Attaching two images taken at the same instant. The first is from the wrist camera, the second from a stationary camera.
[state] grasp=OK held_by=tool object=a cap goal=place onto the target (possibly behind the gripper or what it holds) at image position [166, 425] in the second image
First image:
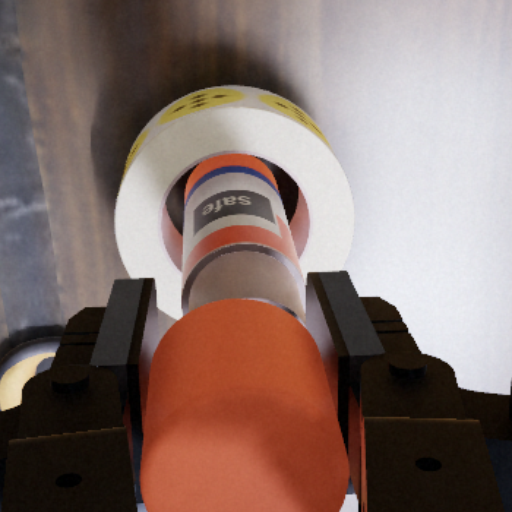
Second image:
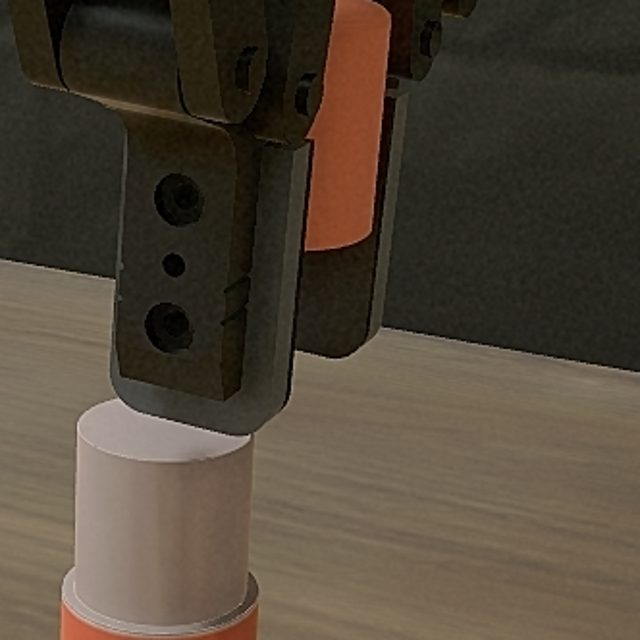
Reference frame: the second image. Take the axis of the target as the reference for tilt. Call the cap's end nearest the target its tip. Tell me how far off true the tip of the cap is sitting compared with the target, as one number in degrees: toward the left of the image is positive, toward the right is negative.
2°
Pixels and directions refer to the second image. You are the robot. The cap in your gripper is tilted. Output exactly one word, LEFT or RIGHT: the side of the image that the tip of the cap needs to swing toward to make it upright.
RIGHT
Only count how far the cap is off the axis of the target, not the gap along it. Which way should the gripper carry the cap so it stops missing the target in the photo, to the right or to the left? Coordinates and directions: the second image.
It should carry it to the left.
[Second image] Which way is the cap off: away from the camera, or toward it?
toward
